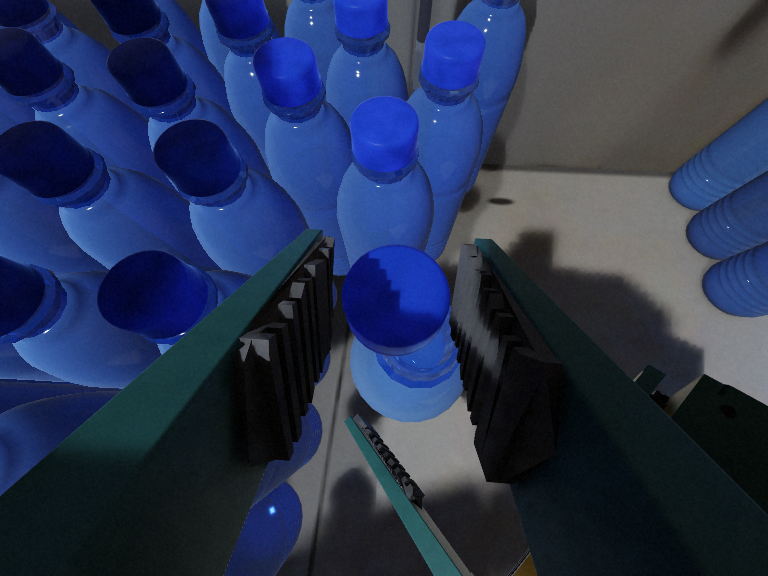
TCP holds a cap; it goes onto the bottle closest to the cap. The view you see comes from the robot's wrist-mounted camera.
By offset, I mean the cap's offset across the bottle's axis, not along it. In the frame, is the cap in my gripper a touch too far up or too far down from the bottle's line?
up
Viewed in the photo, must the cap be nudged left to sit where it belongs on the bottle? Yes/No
No
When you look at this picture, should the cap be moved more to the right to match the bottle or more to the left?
right
